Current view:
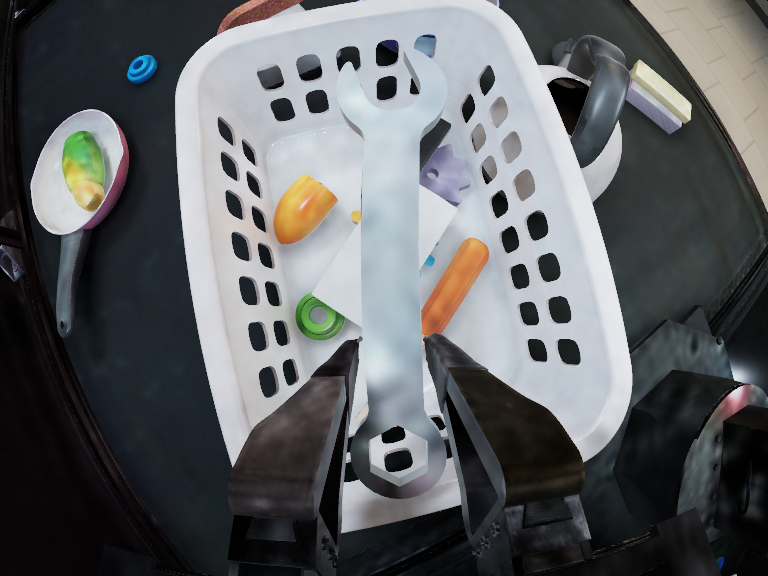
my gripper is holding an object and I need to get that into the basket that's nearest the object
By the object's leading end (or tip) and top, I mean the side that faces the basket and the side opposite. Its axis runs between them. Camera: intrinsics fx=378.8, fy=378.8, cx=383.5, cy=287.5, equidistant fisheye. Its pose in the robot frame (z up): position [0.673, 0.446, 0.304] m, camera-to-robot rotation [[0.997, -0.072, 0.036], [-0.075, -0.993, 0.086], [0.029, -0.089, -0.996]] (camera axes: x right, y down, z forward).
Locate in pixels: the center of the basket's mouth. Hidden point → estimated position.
(396, 216)

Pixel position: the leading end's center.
(401, 264)

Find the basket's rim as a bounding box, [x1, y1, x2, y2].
[198, 6, 615, 514]

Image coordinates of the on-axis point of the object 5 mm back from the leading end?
(401, 263)

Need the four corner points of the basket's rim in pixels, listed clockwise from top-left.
(198, 58), (485, 6), (615, 421), (277, 514)

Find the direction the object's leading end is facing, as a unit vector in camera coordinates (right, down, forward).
[0.03, 0.02, 1.00]

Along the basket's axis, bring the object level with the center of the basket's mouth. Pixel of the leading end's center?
(398, 271)

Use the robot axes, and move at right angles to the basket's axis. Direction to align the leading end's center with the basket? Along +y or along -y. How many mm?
+y, 24.6 mm

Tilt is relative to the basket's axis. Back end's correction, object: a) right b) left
a

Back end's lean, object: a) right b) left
b

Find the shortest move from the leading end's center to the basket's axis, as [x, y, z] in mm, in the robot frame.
[1.5, 24.6, 0.0]

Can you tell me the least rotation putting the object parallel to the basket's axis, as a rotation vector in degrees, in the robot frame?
[-3, 4, 0]

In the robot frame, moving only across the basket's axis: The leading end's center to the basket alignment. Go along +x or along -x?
+x

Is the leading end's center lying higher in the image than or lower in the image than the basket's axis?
Lower

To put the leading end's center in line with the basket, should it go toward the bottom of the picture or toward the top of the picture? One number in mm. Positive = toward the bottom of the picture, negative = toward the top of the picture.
-24.7

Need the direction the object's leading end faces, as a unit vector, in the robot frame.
[0.07, 0.06, -1.00]

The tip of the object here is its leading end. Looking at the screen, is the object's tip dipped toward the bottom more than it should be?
No

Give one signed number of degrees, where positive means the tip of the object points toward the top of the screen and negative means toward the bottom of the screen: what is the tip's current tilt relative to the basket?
4

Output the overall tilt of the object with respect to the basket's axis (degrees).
5°
